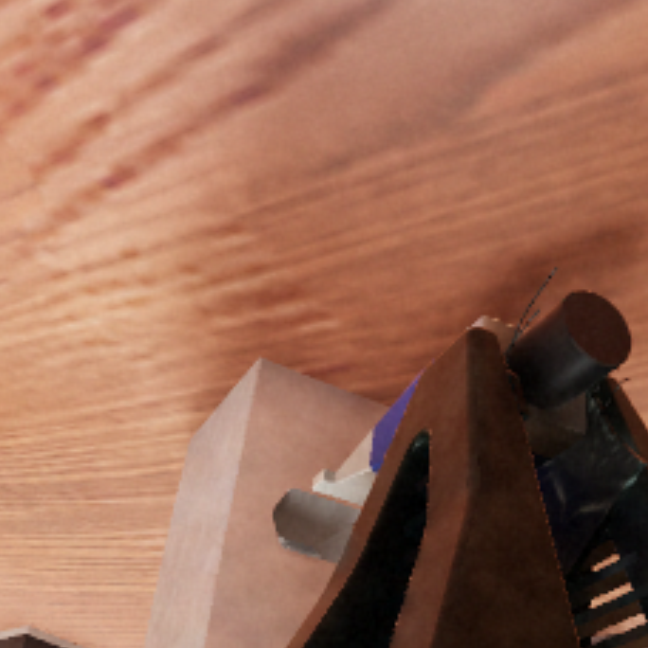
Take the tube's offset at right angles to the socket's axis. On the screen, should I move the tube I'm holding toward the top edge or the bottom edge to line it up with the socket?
top

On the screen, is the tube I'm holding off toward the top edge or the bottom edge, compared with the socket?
bottom

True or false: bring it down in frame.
False

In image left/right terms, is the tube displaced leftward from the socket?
Yes

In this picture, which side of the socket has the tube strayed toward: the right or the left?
It has strayed toward the left.
